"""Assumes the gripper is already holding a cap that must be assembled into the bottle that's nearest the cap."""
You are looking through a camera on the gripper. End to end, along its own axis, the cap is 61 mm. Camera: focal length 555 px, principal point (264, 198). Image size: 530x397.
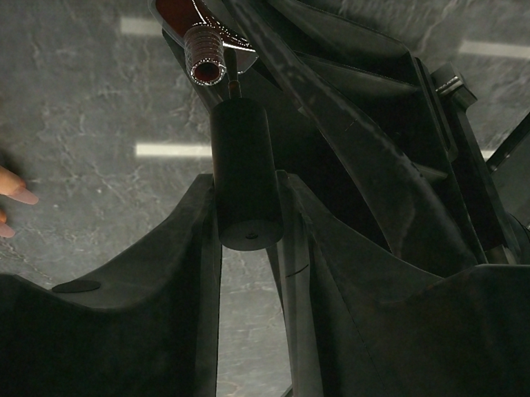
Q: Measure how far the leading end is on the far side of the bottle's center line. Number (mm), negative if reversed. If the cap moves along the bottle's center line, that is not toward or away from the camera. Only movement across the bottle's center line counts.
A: -8

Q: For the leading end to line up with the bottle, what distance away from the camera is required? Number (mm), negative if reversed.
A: 8

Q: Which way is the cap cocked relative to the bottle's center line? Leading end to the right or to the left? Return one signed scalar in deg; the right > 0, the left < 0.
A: 0.8

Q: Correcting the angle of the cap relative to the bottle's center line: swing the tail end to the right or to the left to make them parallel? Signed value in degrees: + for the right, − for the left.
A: 0.8

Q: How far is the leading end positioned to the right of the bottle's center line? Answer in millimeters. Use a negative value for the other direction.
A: 7

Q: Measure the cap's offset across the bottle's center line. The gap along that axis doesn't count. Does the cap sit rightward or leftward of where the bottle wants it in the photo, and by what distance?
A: Rightward, 7 mm

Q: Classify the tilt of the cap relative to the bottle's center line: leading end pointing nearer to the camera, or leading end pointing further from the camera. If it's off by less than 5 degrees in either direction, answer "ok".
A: ok

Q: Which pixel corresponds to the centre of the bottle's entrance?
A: (207, 72)

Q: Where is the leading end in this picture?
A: (229, 51)

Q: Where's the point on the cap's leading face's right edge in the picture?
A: (236, 50)

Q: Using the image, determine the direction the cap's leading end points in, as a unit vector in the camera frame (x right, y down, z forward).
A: [-0.11, -0.84, 0.54]

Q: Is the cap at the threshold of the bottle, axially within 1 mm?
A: Yes

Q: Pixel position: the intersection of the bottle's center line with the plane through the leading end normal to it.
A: (207, 73)

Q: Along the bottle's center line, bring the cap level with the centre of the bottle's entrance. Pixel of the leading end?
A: (229, 50)
